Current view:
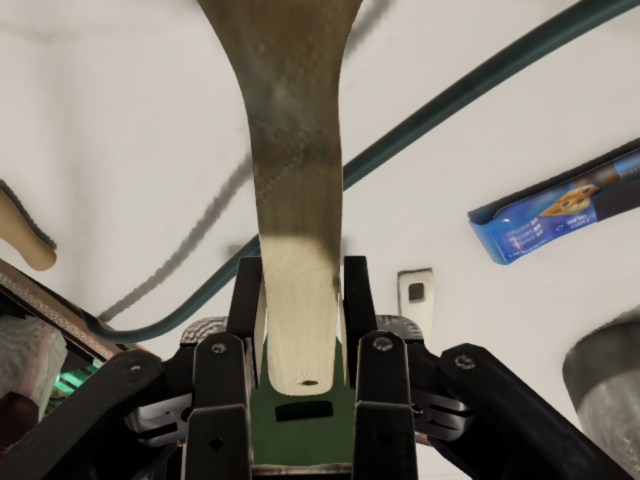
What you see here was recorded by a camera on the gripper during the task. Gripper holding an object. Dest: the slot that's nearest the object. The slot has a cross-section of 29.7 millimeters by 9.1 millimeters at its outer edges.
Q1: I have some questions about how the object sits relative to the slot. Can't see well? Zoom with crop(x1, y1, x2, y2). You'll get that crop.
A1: crop(210, 230, 430, 450)
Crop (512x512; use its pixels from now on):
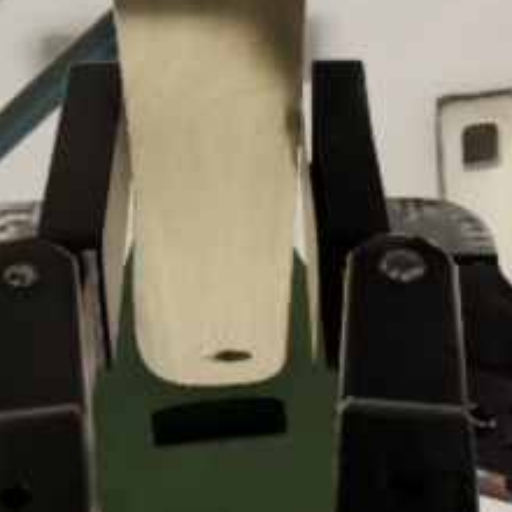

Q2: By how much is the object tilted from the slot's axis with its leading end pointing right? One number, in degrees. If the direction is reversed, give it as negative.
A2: 1

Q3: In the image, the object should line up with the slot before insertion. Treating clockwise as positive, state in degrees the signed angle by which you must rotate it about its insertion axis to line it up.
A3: -5°

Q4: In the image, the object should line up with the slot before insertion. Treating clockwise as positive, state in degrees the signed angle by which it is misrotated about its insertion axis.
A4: +5°

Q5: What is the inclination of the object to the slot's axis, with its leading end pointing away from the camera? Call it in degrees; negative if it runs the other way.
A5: 7

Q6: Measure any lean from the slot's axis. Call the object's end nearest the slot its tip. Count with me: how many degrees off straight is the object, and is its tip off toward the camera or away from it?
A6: 7 degrees, away from the camera.

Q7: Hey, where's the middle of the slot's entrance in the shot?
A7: [218, 419]

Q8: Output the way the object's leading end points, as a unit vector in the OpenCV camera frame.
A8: [-0.01, 0.56, 0.83]

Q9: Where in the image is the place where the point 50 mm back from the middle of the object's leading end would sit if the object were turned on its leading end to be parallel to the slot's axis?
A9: [213, 244]

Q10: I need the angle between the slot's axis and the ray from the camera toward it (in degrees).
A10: 23°

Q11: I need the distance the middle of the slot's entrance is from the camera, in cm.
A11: 28.4 cm

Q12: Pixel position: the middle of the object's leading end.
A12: [216, 372]

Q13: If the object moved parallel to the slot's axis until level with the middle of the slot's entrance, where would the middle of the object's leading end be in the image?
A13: [217, 421]
